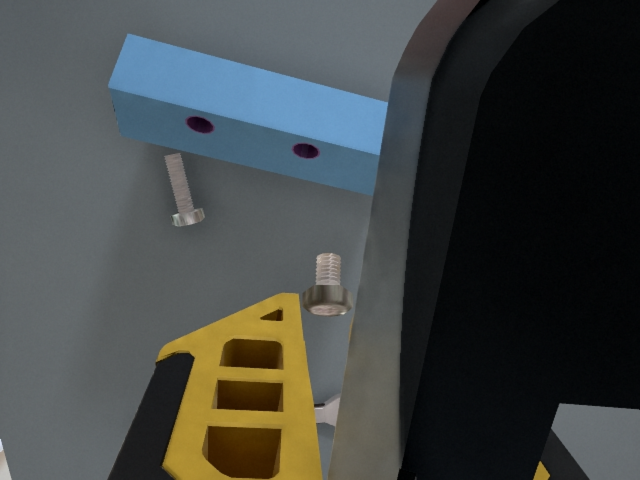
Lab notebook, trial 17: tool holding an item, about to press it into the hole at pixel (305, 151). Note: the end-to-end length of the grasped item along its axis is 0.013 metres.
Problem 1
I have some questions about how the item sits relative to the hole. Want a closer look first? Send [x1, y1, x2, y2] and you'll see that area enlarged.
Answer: [200, 70, 470, 340]
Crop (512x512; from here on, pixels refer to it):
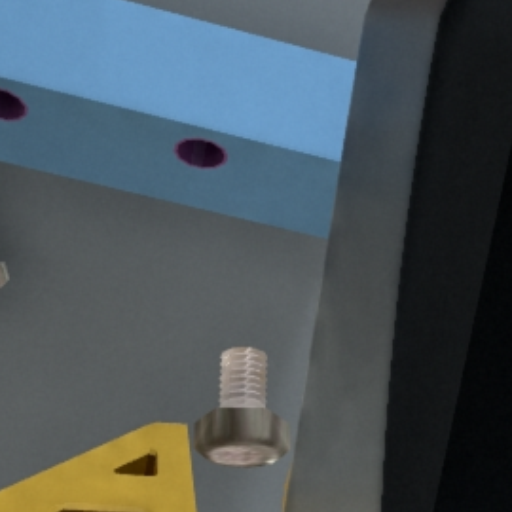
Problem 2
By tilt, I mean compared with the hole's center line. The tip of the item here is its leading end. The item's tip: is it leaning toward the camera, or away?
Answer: away
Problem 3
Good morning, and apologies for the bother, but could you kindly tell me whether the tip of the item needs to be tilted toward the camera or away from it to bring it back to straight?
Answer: Toward
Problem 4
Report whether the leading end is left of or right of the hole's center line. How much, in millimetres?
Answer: 10.1 mm right
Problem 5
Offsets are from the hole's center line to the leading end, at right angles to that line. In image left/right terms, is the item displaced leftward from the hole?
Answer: No
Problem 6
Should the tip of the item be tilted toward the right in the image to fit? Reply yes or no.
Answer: yes
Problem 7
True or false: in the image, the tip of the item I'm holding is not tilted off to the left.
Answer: False
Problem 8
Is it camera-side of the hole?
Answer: Yes.
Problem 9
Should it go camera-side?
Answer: No.
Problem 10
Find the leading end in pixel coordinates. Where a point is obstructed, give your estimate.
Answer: (244, 357)
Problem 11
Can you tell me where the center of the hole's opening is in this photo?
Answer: (200, 153)
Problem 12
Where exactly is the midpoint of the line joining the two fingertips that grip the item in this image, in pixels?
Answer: (238, 448)
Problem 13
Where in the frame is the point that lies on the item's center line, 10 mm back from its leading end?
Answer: (242, 431)
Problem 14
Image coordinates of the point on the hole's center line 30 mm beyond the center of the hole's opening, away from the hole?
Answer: (164, 351)
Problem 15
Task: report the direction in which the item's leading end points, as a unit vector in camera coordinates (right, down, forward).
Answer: [0.03, -0.89, 0.46]
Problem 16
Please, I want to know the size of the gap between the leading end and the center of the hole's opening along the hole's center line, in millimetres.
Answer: 29.6
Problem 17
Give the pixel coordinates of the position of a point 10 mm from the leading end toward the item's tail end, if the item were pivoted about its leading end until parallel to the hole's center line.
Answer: (233, 432)
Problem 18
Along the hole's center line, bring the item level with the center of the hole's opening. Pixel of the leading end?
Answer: (273, 160)
